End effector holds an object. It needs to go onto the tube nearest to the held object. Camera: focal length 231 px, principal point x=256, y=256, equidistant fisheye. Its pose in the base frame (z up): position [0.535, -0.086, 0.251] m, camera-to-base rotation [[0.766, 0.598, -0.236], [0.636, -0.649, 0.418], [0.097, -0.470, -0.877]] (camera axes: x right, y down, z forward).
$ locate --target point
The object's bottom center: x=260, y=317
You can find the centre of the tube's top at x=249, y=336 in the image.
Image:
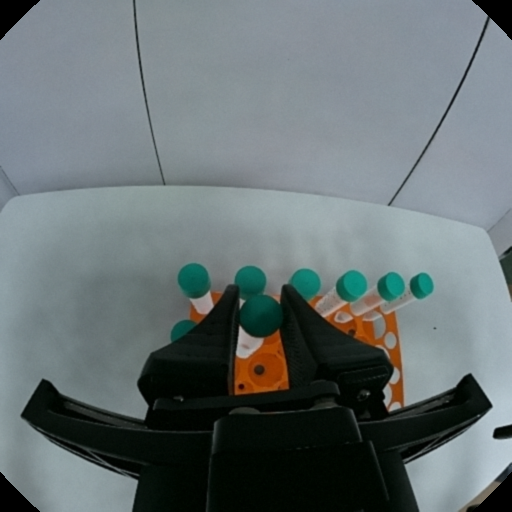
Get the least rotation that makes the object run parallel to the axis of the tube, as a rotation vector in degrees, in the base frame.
[-10, -4, 0]
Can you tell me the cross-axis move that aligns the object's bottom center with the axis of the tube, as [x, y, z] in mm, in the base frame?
[1.6, -7.8, 0.0]
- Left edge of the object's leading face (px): x=238, y=316
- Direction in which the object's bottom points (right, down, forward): [-0.03, 0.31, 0.95]
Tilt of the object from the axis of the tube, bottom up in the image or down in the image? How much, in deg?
10° up
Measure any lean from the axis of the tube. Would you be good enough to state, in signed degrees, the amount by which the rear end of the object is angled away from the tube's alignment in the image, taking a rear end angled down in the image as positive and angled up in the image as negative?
+10°
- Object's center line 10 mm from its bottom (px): x=261, y=315
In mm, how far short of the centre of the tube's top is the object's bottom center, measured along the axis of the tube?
Unclear from nearly end-on: probably 10 to 24 mm. A side view would help.
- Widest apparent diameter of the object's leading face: 43 px
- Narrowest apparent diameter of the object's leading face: 42 px
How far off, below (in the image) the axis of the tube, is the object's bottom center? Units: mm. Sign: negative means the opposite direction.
-7.0
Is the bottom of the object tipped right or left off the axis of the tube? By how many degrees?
4° right
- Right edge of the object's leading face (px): x=281, y=317
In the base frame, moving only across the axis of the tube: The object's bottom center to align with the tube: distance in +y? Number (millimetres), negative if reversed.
-7.8
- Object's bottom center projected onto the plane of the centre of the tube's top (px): x=256, y=325
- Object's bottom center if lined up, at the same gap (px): x=252, y=330
